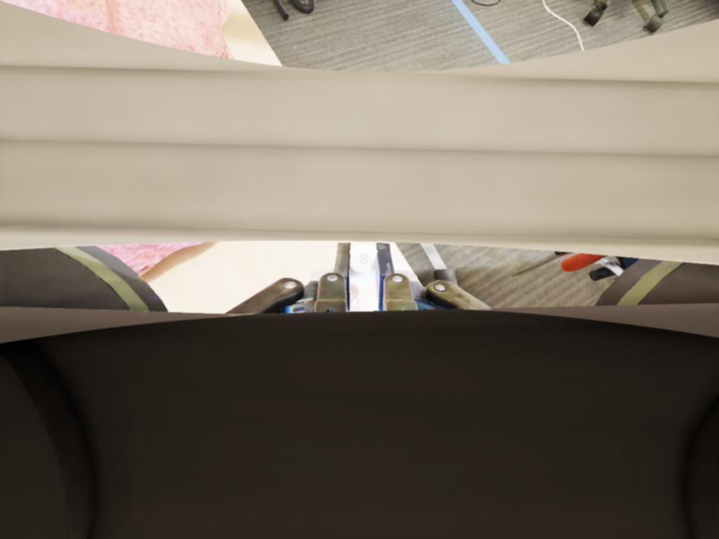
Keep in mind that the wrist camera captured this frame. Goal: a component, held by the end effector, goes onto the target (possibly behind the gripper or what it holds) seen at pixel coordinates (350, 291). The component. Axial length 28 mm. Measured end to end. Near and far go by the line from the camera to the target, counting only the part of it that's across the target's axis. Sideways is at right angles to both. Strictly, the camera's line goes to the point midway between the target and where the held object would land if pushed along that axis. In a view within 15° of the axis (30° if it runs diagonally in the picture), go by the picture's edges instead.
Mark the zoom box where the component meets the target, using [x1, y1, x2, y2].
[300, 220, 400, 320]
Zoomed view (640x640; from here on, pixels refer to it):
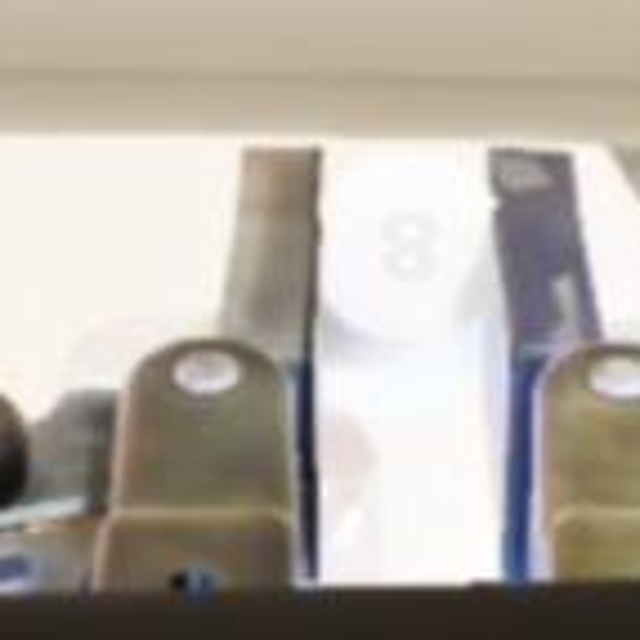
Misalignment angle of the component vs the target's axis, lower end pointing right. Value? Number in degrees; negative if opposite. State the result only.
6
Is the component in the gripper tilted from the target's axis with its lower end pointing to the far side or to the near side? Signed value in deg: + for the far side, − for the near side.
7
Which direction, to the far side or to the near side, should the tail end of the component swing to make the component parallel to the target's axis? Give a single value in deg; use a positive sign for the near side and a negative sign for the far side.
-7
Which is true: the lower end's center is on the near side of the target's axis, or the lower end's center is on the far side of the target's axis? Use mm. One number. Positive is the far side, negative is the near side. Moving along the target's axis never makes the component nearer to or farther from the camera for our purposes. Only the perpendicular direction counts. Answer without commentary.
-4.4
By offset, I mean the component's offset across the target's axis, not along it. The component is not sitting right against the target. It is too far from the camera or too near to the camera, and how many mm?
Too near to the camera, by 4.4 mm.
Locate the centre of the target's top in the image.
[321, 458]
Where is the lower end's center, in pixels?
[400, 328]
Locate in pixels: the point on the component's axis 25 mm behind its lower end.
[407, 254]
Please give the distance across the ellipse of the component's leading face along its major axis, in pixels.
187 px
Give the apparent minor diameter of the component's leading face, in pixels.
180 px
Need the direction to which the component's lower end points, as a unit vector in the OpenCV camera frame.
[-0.02, 0.25, 0.97]
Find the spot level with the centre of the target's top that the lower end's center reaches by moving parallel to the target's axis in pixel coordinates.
[308, 490]
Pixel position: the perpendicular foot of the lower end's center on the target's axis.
[416, 288]
